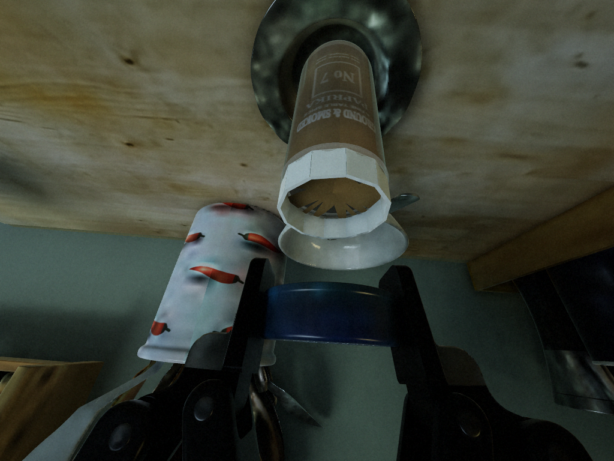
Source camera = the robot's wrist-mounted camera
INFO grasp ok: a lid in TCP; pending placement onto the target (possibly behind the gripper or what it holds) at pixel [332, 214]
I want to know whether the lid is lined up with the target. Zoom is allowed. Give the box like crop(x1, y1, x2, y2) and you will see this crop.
crop(200, 90, 500, 390)
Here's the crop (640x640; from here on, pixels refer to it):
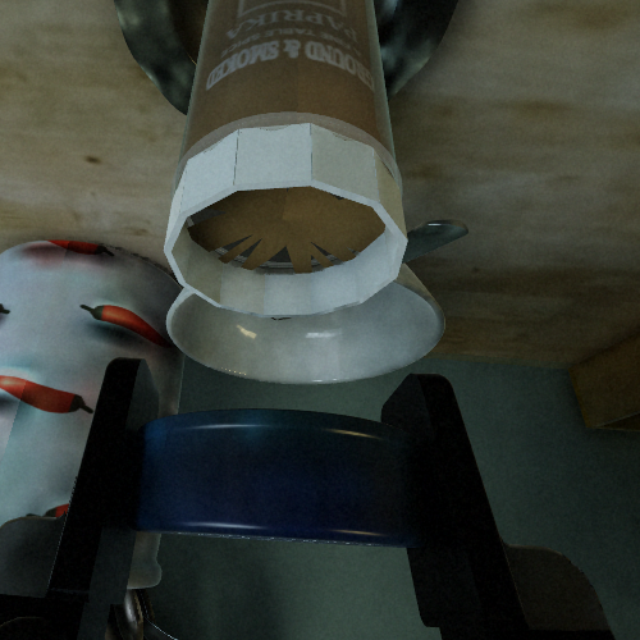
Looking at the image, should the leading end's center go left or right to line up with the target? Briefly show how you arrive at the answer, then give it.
Leading end at [272, 444], target at [281, 264]
Gap along the axis ≈ 30.5 mm
Pushed straight on, it lands at [275, 306]
Its miss has a component of 5.7 px left
Scale that way ≈ 4.78 px/mm
Offset = 5.7 / 4.78 = 1.2 mm
Answer: right
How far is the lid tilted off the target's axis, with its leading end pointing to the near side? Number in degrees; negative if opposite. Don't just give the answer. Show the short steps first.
If it were straight, the lid would be seen about 78° from end-on
It's seen about 79° from end-on
Its rear end leans 79 - 78 = 1° to the far side, so its leading end points to the near side
Answer: 1
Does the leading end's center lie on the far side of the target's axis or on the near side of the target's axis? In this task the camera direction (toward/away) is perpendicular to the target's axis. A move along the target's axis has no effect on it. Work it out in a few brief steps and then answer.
Leading end at [272, 444], target at [281, 264]
Gap along the axis ≈ 30.5 mm
Pushed straight on, it lands at [275, 306]
Its miss has a component of 41.6 px to the far side
Scale that way ≈ 2.48 px/mm
Offset = 41.6 / 2.48 = 16.8 mm
Answer: far side
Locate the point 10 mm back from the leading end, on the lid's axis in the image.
[272, 500]
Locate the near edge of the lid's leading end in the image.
[271, 408]
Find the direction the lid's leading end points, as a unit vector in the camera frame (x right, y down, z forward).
[0.05, -0.88, 0.48]
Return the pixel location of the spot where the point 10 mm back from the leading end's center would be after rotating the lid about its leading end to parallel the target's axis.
[271, 500]
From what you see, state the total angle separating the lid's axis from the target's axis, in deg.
1
